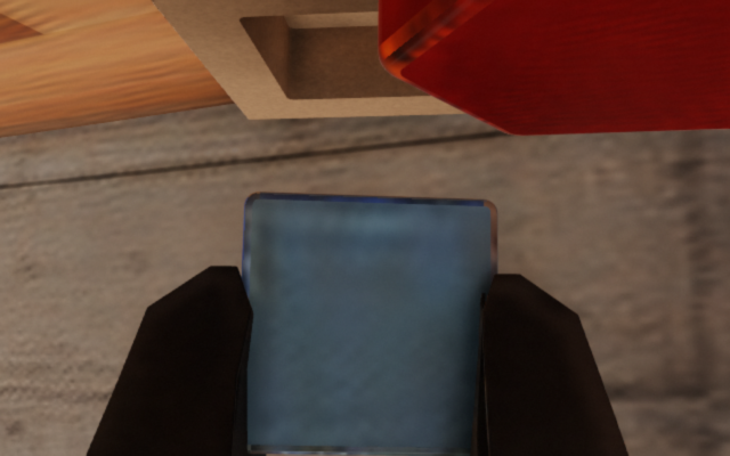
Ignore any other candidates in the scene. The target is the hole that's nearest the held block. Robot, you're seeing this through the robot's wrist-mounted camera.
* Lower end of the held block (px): (364, 214)
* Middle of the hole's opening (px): (378, 60)
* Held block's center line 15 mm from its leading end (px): (361, 328)
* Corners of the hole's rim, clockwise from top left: (237, 17), (499, 6), (490, 94), (288, 100)
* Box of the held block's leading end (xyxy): [244, 189, 499, 233]
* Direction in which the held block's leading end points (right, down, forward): [0.02, -0.99, 0.15]
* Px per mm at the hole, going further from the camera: 2.4
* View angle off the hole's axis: 69°
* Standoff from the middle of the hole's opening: 26 mm
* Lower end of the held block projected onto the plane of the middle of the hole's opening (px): (365, 27)
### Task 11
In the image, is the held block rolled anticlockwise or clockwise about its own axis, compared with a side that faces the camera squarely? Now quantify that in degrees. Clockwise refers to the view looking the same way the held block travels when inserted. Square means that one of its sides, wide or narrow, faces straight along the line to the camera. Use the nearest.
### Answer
4° clockwise
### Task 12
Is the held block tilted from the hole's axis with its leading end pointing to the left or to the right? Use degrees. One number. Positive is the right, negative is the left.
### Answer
1
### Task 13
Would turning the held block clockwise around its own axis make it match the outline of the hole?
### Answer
No
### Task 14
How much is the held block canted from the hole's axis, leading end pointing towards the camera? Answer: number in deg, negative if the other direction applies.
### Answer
1
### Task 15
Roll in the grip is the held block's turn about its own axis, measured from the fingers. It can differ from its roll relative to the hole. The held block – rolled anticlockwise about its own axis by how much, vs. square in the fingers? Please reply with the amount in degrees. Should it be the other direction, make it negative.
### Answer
-6
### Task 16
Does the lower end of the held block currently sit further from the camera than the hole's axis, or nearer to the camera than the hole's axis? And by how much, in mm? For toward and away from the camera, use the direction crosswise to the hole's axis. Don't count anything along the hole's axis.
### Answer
12 mm nearer
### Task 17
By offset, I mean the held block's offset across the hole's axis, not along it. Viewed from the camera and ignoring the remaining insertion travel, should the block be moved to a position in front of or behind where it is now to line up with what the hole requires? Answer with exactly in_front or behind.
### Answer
behind
